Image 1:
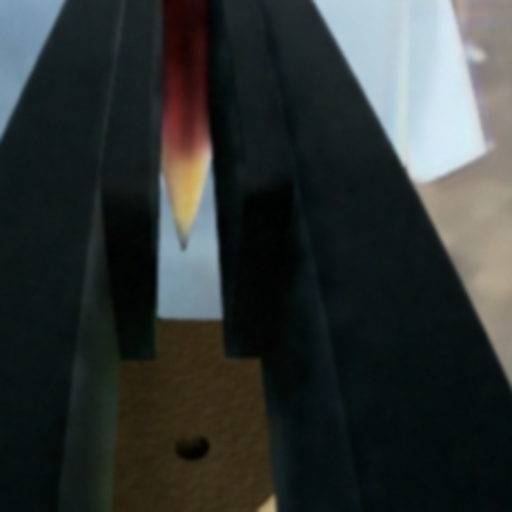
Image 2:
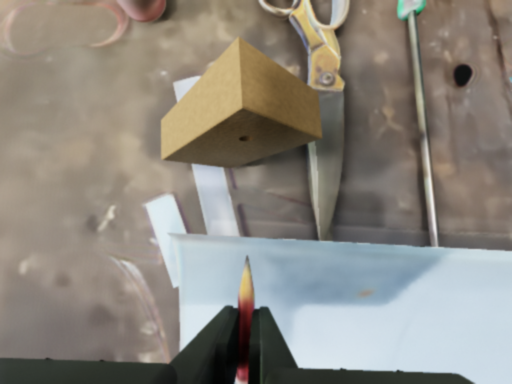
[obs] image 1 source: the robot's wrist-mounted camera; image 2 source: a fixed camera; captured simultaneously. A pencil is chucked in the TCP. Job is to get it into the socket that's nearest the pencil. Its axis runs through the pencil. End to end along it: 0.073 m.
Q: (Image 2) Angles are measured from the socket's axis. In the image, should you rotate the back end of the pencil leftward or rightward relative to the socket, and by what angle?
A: Rightward, 5°

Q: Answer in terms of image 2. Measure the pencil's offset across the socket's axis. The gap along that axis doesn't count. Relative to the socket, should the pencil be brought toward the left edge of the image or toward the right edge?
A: It should be brought toward the right edge.

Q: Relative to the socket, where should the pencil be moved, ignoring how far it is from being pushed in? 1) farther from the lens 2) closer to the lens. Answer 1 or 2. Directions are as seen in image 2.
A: 1

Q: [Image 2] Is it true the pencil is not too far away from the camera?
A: Yes
